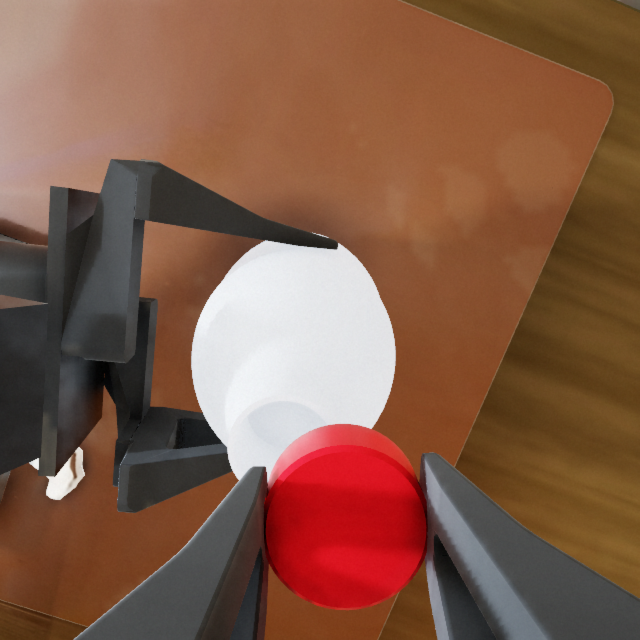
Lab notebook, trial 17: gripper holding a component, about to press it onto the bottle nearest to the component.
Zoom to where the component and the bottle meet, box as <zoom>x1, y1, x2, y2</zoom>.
<zoom>160, 250, 550, 640</zoom>
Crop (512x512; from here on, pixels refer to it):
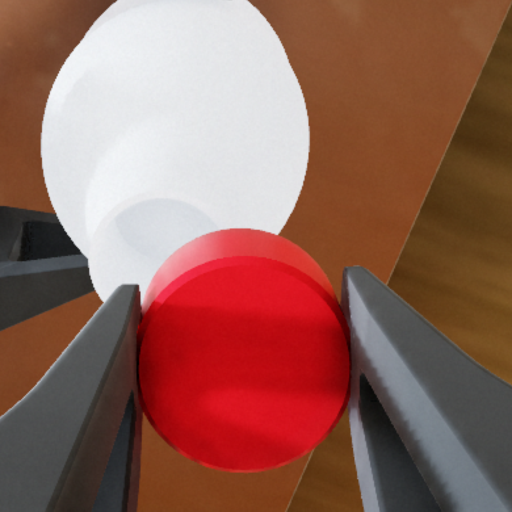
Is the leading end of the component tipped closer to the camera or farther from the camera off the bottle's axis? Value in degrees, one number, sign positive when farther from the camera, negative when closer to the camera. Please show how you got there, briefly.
If it were straight, the component would be seen about 26° from end-on
It's seen about 21° from end-on
Its back end leans 26 - 21 = 5° closer to the camera, so its leading end points farther from the camera
Final answer: 5
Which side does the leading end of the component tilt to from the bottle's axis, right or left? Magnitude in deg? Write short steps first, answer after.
Leading end at (239, 325)
10 mm back along its center line: (242, 352)
If it were straight, that would be at (243, 358)
The difference has a component of 1.0 px left
At about 7.01 px/mm, that's 1.0 / 7.01 = 0.1 mm
Its back end leans asin(0.1 / 10) = 1° that way, so its leading end points right
Final answer: Right, 1°
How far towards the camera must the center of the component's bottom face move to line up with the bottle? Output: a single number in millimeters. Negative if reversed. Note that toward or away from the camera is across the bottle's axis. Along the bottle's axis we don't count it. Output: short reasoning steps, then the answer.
Leading end at (239, 325), bottle at (162, 261)
Gap along the axis ≈ 10.1 mm
Pushed straight on, it lands at (236, 298)
Its miss has a component of 37.1 px farther from the camera
Scale that way ≈ 5.65 px/mm
Offset = 37.1 / 5.65 = 6.6 mm
Final answer: 6.6
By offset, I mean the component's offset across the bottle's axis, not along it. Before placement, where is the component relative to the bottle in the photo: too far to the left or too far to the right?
It's too far to the right.
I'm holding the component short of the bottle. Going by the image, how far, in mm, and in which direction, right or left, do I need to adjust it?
12.4 mm, left
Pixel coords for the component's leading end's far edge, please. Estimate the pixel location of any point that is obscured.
(239, 422)
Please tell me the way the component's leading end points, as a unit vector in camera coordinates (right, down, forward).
[0.00, -0.07, 1.00]
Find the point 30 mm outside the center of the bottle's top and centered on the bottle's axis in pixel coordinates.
(151, 350)
